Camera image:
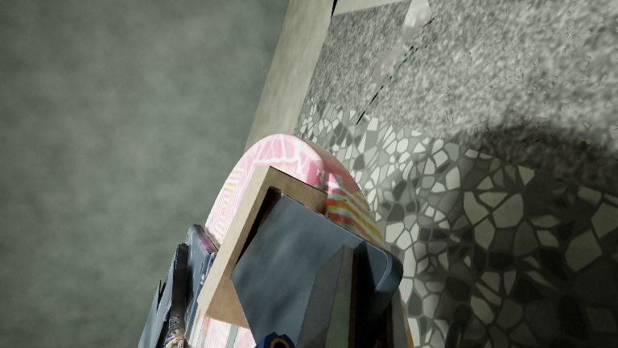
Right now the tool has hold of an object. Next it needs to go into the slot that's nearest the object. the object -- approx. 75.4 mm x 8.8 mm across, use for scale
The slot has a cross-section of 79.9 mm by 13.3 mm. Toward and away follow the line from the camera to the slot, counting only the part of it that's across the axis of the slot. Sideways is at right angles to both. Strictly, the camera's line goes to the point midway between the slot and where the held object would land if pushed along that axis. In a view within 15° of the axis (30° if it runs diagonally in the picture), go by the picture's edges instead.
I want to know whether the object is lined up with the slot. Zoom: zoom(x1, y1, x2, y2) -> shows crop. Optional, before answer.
zoom(200, 150, 360, 310)
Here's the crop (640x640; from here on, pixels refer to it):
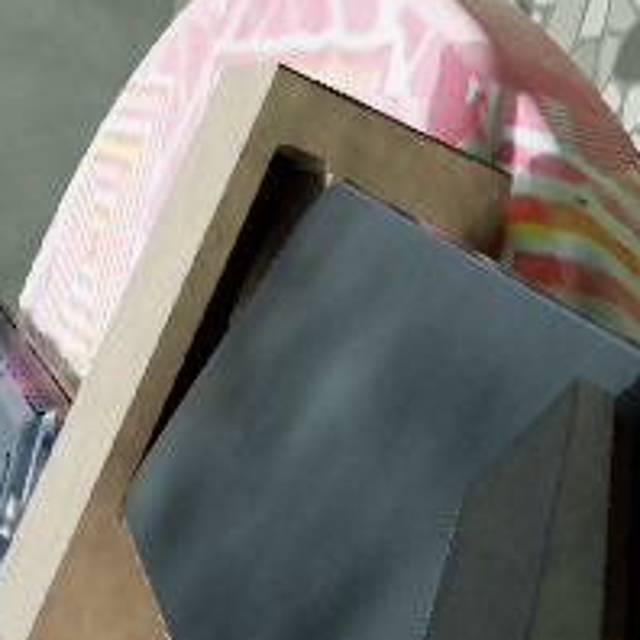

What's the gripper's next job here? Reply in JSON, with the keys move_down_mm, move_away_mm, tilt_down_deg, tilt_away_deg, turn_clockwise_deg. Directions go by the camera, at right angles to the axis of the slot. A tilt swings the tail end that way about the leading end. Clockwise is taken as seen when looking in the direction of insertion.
{"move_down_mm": 0.0, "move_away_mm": 0.0, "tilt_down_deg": -7, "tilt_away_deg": 1, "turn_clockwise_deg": -8}
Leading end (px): [240, 345]
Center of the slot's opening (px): [228, 338]
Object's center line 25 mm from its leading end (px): [270, 381]
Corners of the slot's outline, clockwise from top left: [280, 138], [337, 165], [175, 543], [112, 522]
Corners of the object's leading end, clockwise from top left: [319, 187], [353, 209], [160, 506], [124, 486]
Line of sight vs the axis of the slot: 19 deg
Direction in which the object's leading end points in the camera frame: [-0.33, -0.10, 0.94]
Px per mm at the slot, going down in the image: 5.2
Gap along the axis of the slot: 8.3 mm
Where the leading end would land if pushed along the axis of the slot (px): [228, 338]
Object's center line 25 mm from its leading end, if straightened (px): [282, 367]
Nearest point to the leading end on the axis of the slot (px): [240, 345]
